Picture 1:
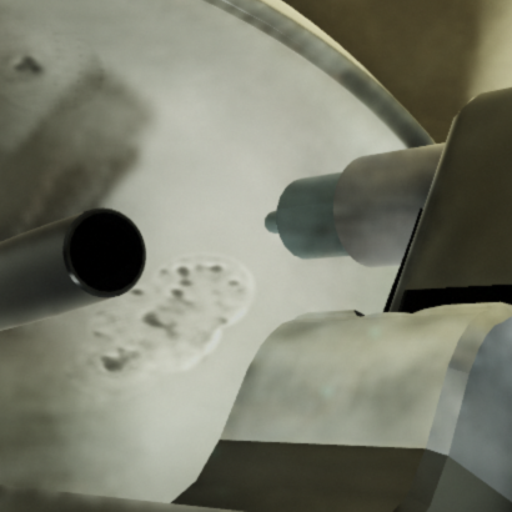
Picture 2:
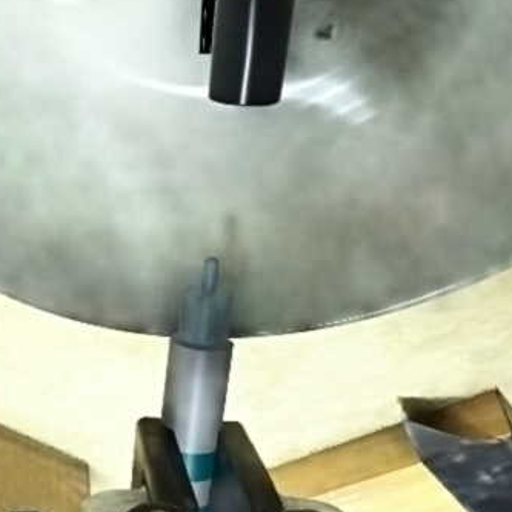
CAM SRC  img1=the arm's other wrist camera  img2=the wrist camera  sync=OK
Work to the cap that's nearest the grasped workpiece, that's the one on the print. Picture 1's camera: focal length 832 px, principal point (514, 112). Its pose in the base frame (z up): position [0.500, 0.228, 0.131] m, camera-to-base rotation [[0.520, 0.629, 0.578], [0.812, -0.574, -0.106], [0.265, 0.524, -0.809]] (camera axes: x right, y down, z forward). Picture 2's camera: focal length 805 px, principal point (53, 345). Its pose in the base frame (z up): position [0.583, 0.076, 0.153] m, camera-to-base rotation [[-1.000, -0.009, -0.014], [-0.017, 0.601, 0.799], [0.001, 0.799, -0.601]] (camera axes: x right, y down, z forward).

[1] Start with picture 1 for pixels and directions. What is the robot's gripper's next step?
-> Tilt the grasped workpiece's tail end 7° up in the image and 4° farther from the camera, pivoting on its leading end. Move the grasped workpiece 3 mm up in the image and 1 mm closer to the camera. Then push it straight in.
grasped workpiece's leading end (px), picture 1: (268, 223)
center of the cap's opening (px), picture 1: (107, 251)
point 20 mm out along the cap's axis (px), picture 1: (208, 217)
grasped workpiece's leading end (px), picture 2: (212, 256)
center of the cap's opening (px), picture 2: (243, 99)
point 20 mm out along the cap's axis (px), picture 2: (230, 211)
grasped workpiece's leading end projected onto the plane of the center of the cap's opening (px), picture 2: (229, 101)
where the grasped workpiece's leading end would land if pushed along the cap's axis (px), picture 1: (119, 270)
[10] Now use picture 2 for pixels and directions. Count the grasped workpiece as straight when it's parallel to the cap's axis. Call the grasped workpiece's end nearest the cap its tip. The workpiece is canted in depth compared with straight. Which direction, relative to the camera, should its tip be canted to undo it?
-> Toward the camera
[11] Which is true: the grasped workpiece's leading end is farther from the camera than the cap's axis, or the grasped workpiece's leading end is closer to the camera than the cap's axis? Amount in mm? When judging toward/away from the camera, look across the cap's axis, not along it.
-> closer, 2 mm
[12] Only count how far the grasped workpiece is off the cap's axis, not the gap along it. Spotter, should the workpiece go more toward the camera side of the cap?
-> No
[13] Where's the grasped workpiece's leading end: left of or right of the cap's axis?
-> left
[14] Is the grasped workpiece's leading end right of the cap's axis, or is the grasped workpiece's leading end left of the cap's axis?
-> left
